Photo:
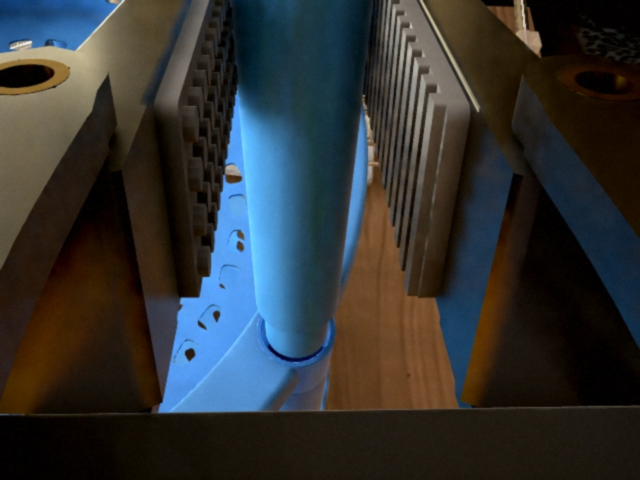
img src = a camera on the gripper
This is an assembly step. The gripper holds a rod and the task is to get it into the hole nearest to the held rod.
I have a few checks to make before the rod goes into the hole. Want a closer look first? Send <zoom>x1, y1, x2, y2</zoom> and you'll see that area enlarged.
<zoom>170, 210, 380, 420</zoom>
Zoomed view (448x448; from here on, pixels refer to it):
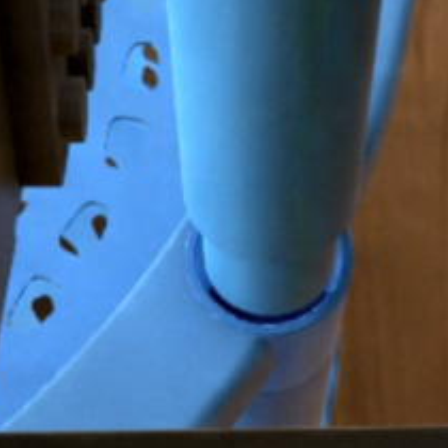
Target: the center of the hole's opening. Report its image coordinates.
(269, 253)
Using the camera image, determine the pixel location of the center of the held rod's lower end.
(270, 257)
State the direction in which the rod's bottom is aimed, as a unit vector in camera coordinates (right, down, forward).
[-0.04, 0.58, 0.81]
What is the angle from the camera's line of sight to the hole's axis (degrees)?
20 degrees
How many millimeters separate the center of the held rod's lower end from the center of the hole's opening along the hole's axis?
3.1 mm
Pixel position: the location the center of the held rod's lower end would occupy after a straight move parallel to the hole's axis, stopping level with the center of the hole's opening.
(269, 266)
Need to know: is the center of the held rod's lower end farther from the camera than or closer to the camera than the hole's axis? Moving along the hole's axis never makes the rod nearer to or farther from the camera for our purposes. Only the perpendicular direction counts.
Closer
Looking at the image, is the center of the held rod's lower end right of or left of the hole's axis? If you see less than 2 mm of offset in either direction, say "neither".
neither
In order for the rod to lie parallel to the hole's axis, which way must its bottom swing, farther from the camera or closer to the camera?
Farther
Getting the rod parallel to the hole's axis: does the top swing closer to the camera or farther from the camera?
Closer
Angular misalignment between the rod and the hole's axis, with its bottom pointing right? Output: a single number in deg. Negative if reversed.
1
